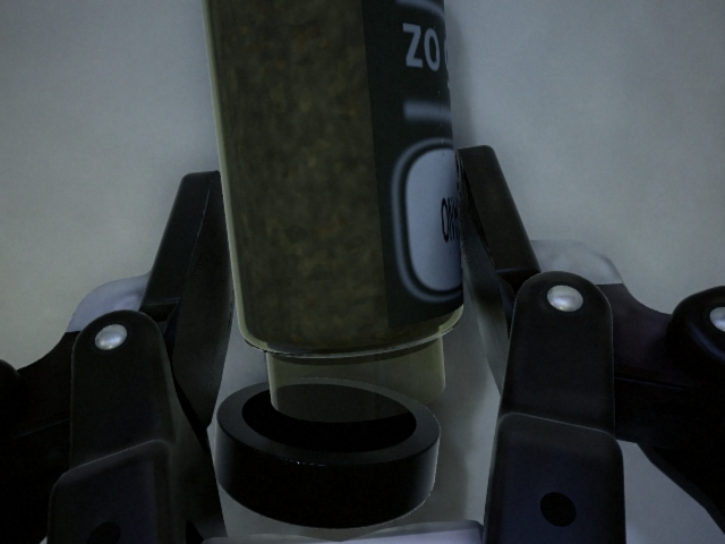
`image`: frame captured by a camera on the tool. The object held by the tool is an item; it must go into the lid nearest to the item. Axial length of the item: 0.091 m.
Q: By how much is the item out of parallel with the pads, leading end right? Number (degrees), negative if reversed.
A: 0

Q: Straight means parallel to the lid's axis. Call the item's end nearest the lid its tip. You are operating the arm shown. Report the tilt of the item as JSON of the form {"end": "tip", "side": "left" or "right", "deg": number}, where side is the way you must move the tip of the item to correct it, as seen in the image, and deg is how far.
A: {"end": "tip", "side": "left", "deg": 11}

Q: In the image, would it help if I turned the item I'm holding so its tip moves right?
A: No

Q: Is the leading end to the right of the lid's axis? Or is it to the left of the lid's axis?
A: Right

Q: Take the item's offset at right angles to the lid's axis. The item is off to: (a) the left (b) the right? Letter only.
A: b

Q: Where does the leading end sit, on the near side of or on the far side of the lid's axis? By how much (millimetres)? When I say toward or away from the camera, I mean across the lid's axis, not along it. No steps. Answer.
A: 0 mm

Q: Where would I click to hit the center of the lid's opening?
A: (330, 413)

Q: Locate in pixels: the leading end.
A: (358, 388)

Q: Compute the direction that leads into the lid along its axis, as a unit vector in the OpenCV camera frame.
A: [-0.09, 0.99, 0.14]

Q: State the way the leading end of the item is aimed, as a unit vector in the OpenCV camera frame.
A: [0.09, 0.99, 0.13]

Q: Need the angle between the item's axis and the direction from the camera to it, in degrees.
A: 71

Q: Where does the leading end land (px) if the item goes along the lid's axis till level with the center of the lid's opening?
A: (355, 416)

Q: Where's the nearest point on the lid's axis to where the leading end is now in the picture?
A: (332, 385)

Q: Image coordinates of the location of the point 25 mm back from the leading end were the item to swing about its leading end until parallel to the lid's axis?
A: (370, 264)
